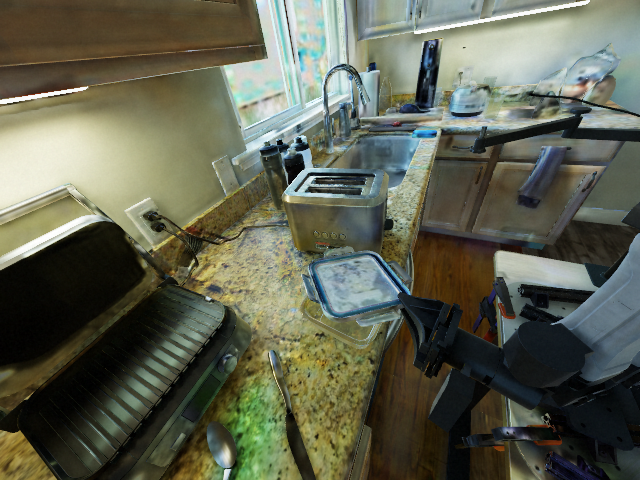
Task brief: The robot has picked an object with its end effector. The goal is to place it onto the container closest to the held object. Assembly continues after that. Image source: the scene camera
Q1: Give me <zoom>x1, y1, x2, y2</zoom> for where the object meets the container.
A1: <zoom>270, 230, 440, 400</zoom>
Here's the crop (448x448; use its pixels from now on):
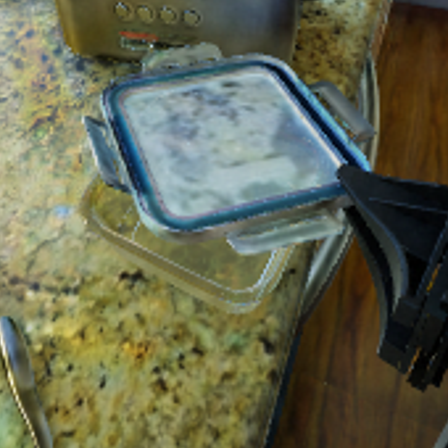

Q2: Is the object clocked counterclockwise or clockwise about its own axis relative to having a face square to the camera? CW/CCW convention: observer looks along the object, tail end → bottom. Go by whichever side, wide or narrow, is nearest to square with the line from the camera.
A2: Counterclockwise

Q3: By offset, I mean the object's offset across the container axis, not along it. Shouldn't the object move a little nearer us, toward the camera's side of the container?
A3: Yes

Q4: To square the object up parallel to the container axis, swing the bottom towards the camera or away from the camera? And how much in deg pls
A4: 8° away

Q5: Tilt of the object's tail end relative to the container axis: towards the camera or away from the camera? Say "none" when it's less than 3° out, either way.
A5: Away

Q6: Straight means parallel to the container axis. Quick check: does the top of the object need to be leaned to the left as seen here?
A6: Yes.

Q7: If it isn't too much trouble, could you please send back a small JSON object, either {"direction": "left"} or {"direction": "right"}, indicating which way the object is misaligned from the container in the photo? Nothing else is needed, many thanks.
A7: {"direction": "right"}

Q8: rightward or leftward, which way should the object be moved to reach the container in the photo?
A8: leftward

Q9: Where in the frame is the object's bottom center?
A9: (224, 138)

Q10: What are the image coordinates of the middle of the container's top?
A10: (205, 178)

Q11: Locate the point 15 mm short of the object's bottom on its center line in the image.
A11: (226, 124)

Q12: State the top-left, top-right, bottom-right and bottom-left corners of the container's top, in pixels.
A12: (164, 82), (340, 141), (264, 317), (64, 216)

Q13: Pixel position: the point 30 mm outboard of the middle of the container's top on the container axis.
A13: (202, 154)

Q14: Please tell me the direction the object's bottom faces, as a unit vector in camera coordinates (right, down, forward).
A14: [0.01, 0.84, 0.54]

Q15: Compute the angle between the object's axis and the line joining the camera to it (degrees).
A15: 48

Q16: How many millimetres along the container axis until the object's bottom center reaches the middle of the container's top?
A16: Hard to tell at this size: about 0 to 34 mm. A closer look would settle it.

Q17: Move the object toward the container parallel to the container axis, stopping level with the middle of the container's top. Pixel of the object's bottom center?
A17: (225, 157)

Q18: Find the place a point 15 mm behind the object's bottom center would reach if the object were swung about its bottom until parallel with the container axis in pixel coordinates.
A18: (224, 126)
